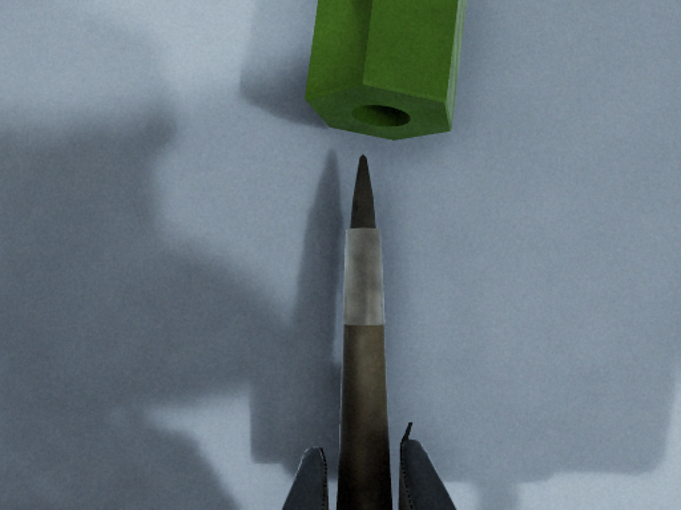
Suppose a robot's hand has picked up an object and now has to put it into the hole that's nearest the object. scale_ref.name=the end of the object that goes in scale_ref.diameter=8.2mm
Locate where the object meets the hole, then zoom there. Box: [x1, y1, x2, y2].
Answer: [250, 30, 470, 250]
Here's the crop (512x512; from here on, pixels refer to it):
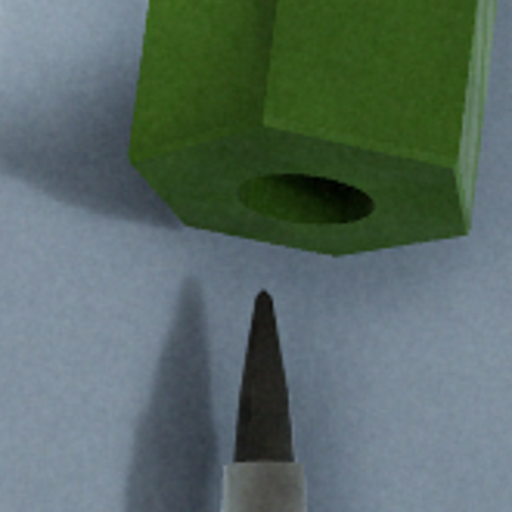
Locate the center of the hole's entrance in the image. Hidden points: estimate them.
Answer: (304, 200)
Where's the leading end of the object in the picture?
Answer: (263, 287)
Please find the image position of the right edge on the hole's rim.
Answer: (374, 209)
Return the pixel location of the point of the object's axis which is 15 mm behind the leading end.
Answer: (264, 446)
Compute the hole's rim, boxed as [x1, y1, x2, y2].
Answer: [236, 174, 374, 224]
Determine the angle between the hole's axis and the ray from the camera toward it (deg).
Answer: 71°
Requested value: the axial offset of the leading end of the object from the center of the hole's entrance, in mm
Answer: 1 mm
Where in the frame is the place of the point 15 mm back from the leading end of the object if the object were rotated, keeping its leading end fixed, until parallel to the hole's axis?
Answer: (243, 446)
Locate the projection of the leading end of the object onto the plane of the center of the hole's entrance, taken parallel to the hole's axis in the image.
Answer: (265, 272)
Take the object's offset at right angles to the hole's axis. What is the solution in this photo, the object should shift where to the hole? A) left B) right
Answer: B
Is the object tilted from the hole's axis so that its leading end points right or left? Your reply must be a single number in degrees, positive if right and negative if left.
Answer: -7
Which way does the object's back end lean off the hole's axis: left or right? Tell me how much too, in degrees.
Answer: Right, 7°
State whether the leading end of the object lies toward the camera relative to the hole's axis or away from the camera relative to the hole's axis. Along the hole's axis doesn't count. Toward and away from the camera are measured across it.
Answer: Away
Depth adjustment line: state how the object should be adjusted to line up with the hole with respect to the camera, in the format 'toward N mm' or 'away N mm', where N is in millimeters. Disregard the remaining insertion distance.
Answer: toward 20 mm
